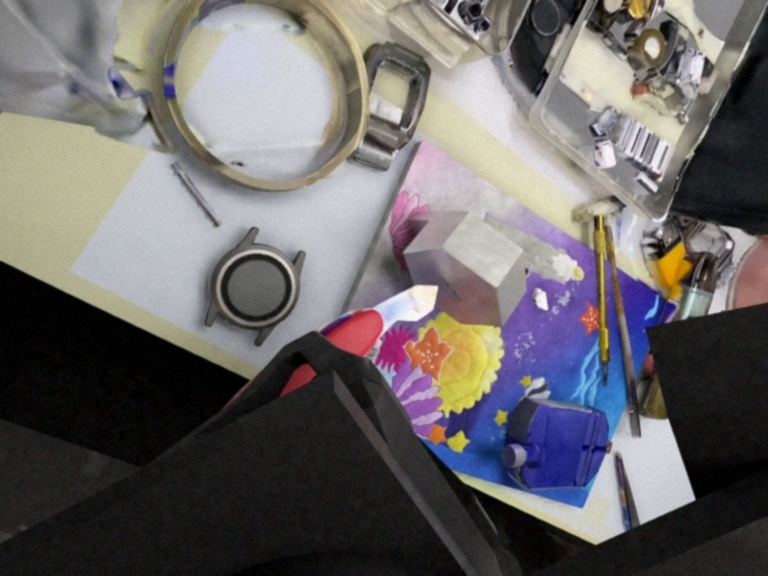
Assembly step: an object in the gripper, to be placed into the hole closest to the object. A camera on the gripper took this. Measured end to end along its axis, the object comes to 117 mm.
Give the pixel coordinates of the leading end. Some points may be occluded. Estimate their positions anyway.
(437, 286)

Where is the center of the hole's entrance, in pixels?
(451, 289)

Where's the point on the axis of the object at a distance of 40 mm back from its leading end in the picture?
(368, 340)

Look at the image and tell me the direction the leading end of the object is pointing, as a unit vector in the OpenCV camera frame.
[0.74, -0.54, 0.39]

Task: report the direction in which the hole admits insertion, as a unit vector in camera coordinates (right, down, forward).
[0.59, -0.71, 0.39]

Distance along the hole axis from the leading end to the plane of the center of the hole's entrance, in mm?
4.0 mm

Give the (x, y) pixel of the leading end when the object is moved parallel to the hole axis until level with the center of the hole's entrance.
(442, 279)

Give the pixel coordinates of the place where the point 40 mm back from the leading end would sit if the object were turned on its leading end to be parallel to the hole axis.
(383, 356)

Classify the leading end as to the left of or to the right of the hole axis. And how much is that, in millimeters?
left, 5.6 mm

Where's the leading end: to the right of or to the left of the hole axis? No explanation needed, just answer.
left

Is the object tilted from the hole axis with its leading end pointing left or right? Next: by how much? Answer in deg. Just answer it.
right, 12.7°

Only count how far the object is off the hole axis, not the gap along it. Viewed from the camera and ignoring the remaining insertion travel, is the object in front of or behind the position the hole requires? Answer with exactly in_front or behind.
in_front

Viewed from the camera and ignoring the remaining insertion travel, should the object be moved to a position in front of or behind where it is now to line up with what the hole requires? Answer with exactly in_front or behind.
behind

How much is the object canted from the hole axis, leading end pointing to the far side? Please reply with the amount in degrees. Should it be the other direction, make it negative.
2.2

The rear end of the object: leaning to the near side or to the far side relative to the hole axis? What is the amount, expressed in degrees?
near side, 2.2°
